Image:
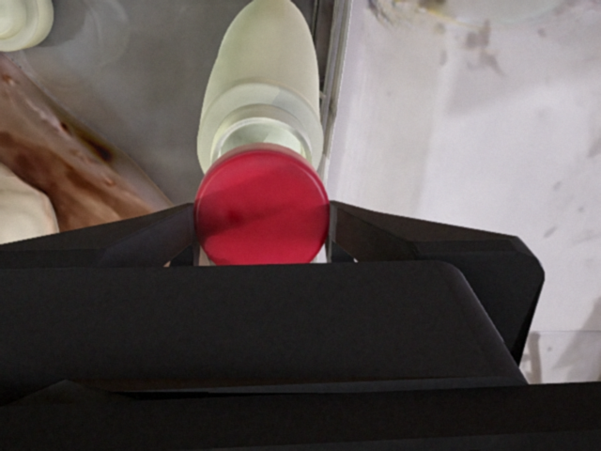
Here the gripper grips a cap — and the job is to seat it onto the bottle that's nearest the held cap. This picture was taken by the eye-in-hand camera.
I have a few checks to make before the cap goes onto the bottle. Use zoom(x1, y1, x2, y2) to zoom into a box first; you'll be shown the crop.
zoom(100, 70, 370, 340)
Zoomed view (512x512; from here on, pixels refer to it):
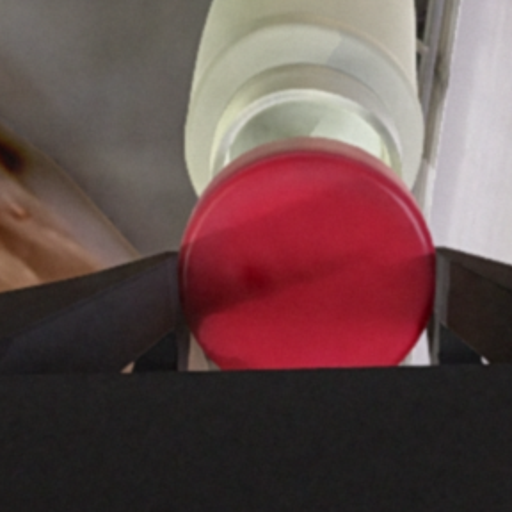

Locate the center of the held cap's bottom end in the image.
(308, 258)

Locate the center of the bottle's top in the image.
(307, 184)

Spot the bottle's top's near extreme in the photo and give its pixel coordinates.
(303, 87)

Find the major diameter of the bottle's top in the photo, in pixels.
195 px

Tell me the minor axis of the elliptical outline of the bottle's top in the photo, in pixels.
183 px

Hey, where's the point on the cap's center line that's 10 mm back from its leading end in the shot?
(308, 276)

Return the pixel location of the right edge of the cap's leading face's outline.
(429, 254)

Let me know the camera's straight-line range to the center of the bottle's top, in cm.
16.3 cm

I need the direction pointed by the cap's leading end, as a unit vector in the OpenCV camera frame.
[-0.07, -0.30, 0.95]

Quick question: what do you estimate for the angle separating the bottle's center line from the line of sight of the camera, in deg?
19°

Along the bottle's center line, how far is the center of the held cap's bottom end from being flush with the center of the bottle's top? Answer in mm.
16.3 mm

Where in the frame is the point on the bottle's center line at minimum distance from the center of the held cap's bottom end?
(308, 220)

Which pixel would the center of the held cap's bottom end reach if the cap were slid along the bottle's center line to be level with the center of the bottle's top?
(306, 220)

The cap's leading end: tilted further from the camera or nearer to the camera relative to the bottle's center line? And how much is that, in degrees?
Further, 8°

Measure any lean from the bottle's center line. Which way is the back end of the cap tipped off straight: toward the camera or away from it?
The back end is tipped toward the camera.

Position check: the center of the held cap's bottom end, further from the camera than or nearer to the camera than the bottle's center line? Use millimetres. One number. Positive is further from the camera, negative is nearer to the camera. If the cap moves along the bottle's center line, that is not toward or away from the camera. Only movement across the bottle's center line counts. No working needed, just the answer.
6.5

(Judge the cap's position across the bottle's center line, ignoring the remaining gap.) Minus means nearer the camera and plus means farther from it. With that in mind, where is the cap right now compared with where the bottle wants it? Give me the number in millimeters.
+6.5 mm

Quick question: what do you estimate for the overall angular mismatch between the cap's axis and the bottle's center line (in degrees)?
8°
